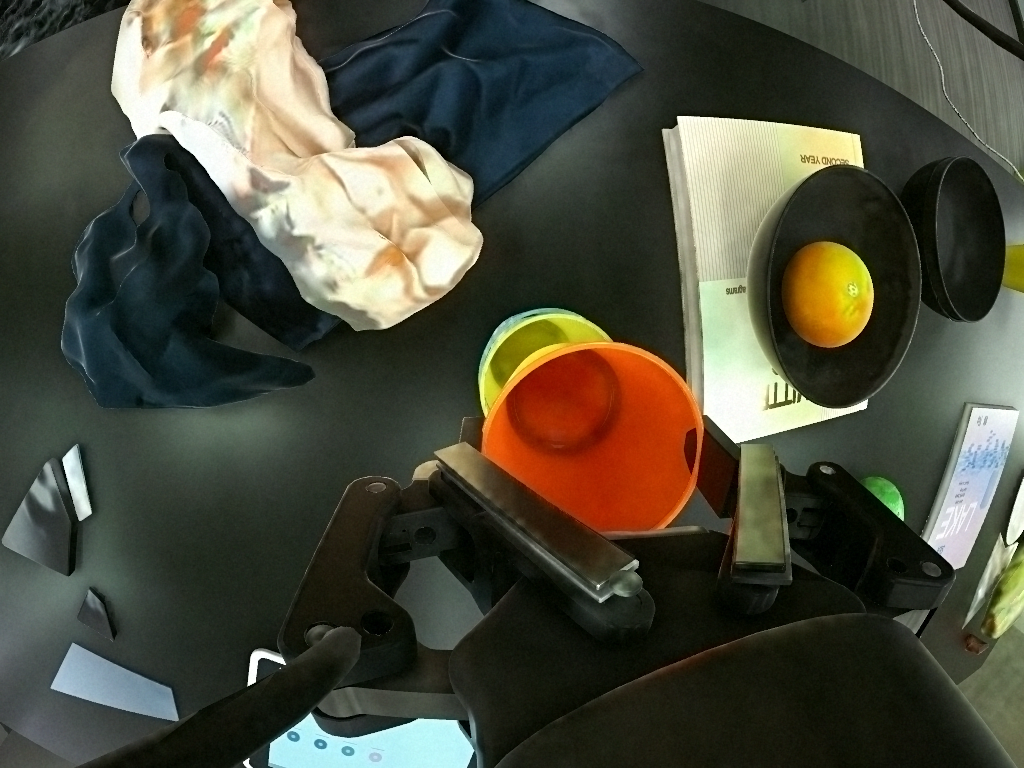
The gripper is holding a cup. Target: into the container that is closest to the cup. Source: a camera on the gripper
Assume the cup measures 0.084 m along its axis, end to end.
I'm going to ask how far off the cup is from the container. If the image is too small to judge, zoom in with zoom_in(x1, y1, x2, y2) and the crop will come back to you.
zoom_in(440, 230, 680, 470)
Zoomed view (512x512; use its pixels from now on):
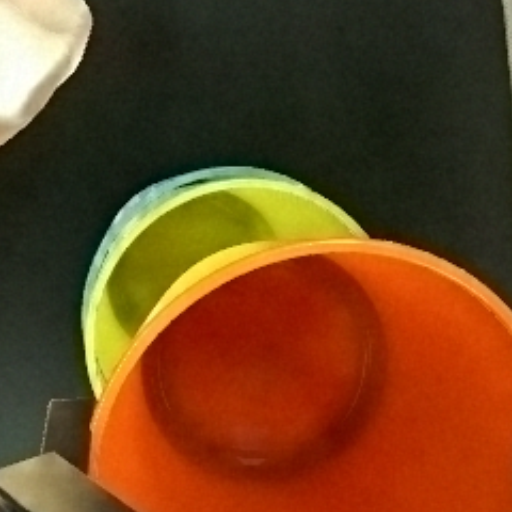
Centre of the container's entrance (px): [246, 339]
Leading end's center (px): [262, 361]
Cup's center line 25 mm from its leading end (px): [278, 389]
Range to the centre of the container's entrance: 24.3 cm
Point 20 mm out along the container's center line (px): [264, 362]
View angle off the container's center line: 19°
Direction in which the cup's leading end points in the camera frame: [-0.03, -0.20, 0.98]
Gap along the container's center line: 9.4 mm
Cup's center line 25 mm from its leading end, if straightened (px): [288, 393]
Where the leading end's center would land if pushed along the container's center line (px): [254, 350]

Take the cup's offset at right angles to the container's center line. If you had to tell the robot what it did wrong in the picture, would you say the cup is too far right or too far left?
I'd say it's too far right.

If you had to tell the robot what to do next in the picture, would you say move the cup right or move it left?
I'd say move it left.

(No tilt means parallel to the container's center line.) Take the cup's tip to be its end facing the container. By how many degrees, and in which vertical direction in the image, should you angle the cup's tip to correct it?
2° up

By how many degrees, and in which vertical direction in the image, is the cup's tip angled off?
2° down

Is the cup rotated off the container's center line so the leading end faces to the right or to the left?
Right

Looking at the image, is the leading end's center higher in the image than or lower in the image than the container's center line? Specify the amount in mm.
2.9 mm lower
